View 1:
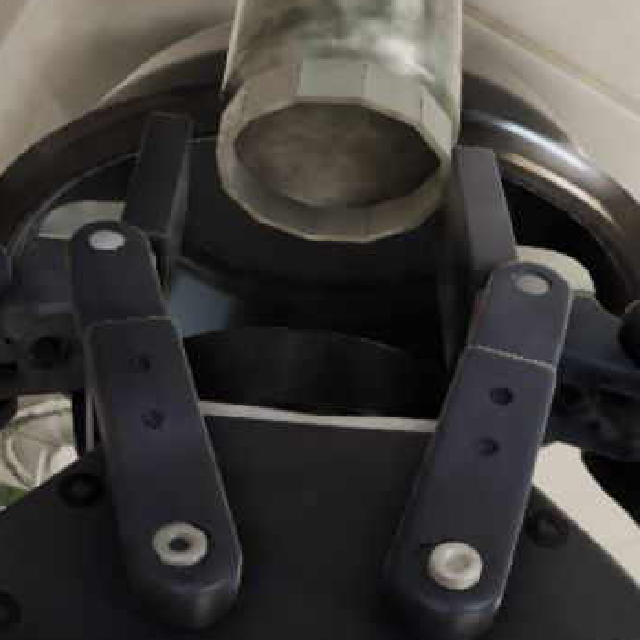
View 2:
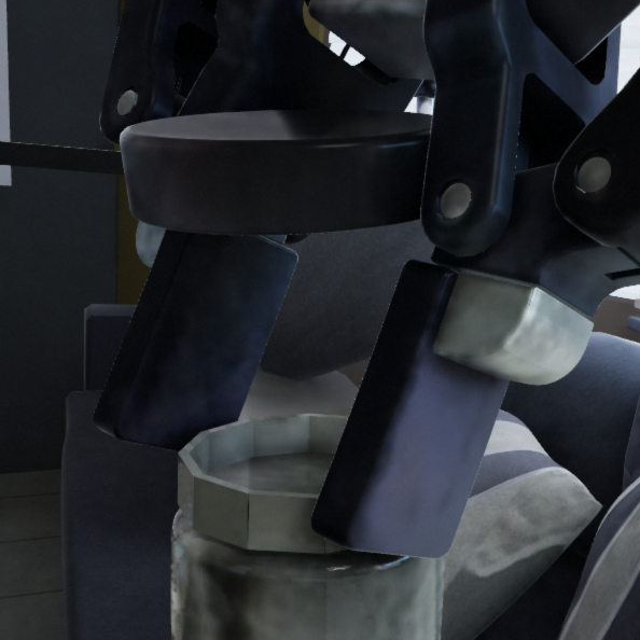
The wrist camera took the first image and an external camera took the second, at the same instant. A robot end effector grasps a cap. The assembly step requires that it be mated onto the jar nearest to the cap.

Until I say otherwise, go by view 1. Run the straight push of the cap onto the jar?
Not yet. Tilt the cap's rear end 9° to the near side, pivoting on its leading end. Move the cap 0.002 m right and 0.003 m to the near side. Then slide it straight on.
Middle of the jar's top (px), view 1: (333, 174)
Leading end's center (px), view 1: (302, 384)
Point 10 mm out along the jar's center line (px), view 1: (328, 224)
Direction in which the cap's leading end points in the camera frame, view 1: [0.10, -0.89, 0.43]
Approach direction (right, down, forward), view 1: [0.10, -0.82, 0.57]
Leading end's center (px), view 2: (302, 202)
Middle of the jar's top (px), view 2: (316, 450)
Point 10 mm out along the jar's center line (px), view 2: (318, 386)
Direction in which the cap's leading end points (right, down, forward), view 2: [0.00, 0.95, 0.32]
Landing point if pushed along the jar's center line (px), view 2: (294, 452)
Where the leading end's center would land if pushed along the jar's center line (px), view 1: (322, 184)

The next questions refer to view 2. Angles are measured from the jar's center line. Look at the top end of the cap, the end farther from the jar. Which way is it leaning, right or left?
Left

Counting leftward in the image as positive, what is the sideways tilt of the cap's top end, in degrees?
7°
